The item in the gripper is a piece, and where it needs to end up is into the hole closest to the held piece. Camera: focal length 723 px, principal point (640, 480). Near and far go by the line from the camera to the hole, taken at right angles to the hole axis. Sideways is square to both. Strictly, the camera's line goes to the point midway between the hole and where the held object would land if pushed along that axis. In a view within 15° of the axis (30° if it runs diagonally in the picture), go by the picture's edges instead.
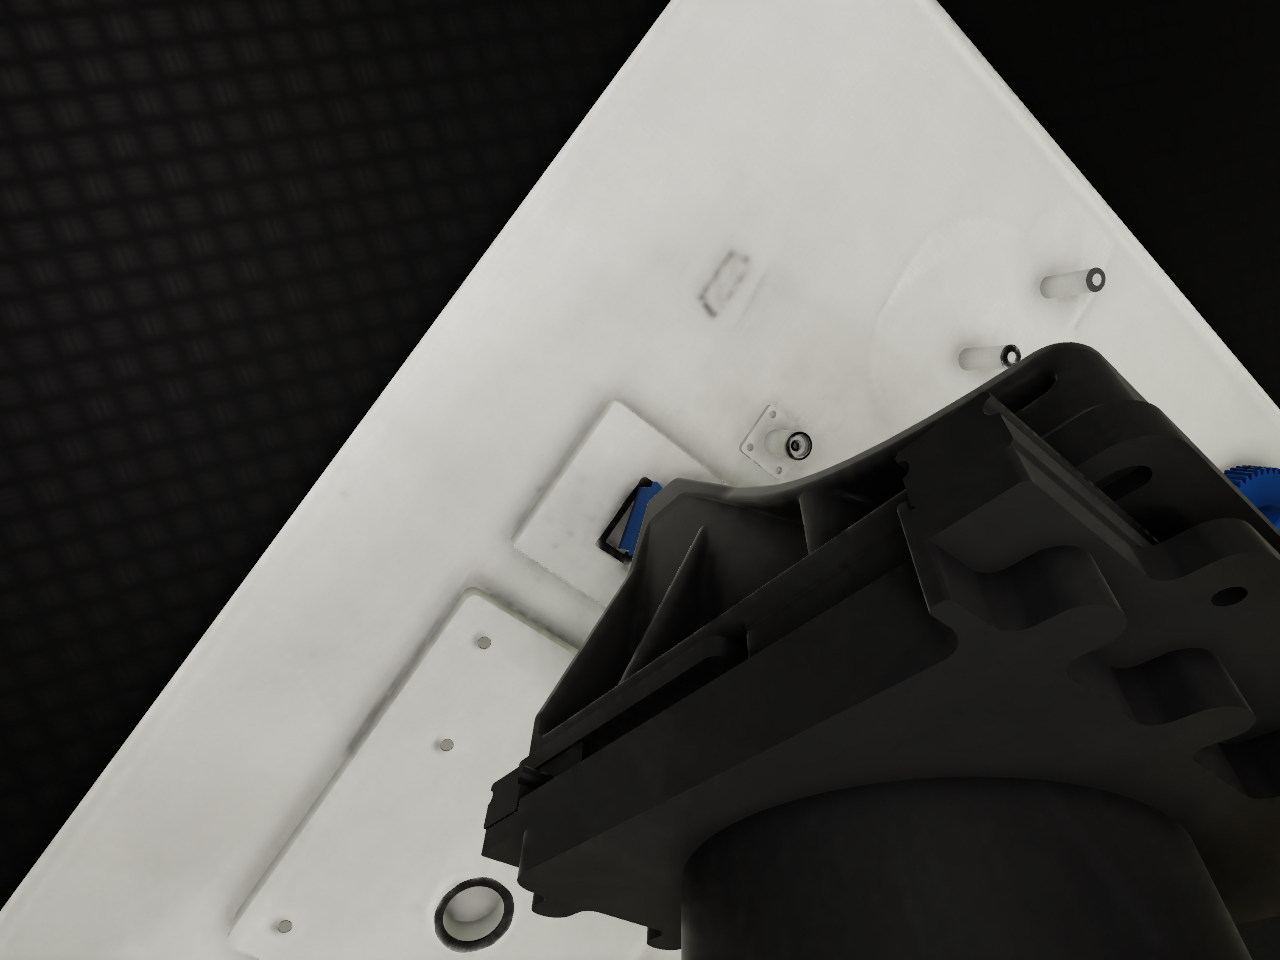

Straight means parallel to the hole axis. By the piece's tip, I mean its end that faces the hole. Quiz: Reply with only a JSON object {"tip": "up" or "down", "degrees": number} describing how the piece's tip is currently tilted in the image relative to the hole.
{"tip": "down", "degrees": 9.9}
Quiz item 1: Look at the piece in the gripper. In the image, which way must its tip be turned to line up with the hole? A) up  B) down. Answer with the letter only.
A
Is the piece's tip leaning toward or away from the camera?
It's leaning toward the camera.
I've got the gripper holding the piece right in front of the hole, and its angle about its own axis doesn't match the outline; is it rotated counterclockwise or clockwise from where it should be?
It's rotated 13.1° counterclockwise from where it should be.
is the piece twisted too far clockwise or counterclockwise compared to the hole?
counterclockwise
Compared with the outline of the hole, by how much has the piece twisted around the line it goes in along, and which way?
Anticlockwise, 13.1°.
